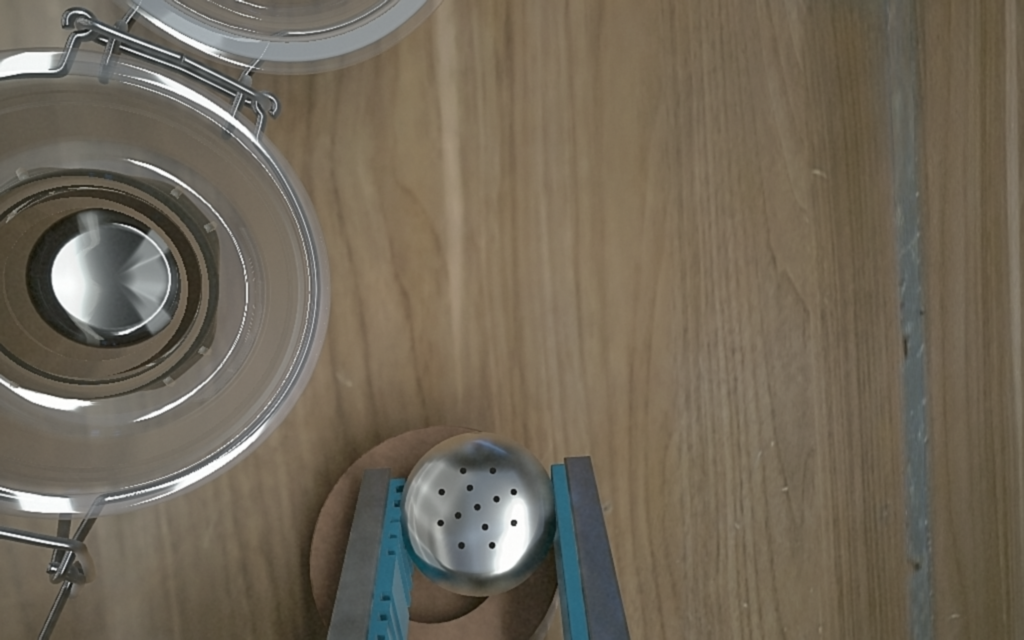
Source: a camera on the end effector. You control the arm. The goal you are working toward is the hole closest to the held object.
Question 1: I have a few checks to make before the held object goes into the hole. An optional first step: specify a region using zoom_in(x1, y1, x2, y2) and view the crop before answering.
zoom_in(270, 200, 710, 640)
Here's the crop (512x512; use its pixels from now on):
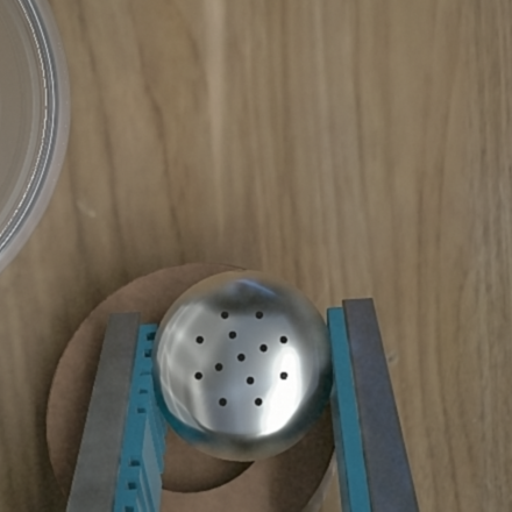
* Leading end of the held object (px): (245, 370)
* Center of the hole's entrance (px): (192, 399)
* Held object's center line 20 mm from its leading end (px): (241, 357)
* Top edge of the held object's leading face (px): (247, 286)
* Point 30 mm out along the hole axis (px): (168, 360)
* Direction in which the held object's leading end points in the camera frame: [0.00, 0.38, 0.93]
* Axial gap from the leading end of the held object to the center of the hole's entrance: 7.9 mm
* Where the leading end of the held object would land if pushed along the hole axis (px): (249, 380)
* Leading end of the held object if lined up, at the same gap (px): (187, 390)
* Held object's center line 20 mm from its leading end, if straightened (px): (235, 341)
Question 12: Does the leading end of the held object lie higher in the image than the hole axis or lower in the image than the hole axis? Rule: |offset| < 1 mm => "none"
Higher
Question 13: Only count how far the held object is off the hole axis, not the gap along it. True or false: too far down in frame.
False
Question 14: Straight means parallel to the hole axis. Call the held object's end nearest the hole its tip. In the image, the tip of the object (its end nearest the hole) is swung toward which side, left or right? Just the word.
left
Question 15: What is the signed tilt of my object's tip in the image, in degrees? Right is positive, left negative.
-3.0°
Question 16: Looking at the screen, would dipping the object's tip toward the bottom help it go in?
Yes
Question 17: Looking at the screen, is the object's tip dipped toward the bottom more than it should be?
No
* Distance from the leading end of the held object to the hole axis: 12.1 mm
